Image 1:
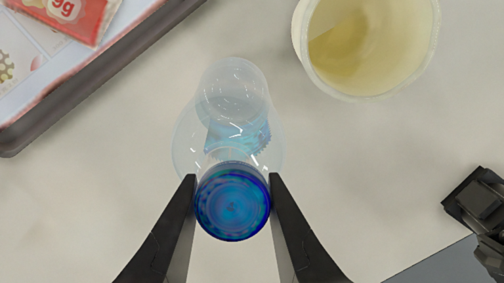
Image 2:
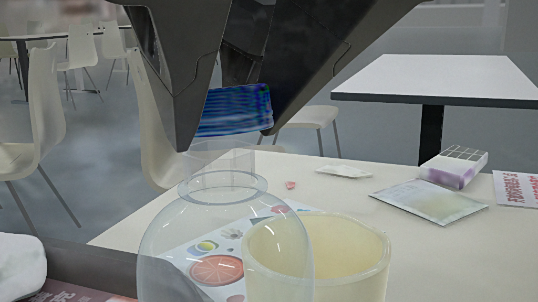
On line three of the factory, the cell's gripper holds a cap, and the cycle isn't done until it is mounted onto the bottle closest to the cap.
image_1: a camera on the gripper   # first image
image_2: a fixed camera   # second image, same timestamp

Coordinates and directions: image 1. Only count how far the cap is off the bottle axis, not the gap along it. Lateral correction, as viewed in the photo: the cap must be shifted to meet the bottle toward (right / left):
Left
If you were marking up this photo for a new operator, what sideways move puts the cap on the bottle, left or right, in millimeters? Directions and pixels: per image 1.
Left, 4 mm
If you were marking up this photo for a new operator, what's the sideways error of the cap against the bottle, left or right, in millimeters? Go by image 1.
Right, 4 mm
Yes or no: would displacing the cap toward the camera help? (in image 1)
Yes
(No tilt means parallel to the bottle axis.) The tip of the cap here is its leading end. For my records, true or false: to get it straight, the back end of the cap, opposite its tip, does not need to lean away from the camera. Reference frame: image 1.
False
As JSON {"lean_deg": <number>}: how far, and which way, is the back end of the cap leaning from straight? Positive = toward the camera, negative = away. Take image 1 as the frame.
{"lean_deg": 10}
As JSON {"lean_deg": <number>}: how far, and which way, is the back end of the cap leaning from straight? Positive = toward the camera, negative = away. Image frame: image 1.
{"lean_deg": 10}
